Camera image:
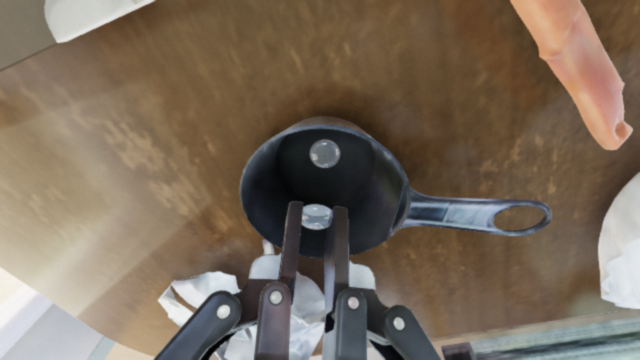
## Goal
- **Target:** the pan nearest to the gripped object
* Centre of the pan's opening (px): (323, 202)
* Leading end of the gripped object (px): (316, 210)
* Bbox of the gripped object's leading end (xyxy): [299, 202, 333, 218]
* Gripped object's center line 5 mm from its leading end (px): (315, 219)
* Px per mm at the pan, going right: 1.9
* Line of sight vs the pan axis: 37 deg
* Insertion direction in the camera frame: [0.04, -0.54, 0.84]
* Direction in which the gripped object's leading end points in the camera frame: [0.05, -0.83, 0.55]
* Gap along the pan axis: 0.7 cm
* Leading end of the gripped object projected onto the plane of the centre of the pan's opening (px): (317, 202)
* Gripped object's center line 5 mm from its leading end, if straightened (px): (315, 217)
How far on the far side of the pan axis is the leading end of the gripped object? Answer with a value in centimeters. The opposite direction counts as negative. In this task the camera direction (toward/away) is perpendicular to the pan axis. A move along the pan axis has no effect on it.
0.1
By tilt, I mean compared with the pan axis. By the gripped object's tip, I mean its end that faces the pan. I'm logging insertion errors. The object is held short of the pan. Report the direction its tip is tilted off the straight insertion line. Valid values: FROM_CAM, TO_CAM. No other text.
TO_CAM
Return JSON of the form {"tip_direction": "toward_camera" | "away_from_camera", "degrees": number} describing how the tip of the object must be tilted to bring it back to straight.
{"tip_direction": "away_from_camera", "degrees": 24}
